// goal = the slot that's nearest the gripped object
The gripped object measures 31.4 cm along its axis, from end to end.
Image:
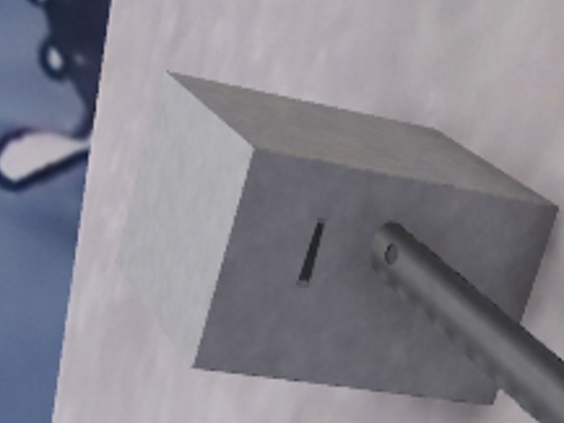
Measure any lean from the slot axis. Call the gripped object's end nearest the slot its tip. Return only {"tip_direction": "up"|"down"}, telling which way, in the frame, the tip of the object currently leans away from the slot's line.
{"tip_direction": "up"}
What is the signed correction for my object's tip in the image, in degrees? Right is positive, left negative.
5°
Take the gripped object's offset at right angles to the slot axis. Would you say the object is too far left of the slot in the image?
No
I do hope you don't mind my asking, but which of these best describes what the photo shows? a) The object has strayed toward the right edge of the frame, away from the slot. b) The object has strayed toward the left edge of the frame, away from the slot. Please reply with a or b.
a
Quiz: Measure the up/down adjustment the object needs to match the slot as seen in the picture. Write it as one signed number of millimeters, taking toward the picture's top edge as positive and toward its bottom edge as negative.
-7 mm
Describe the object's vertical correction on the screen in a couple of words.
Move it down
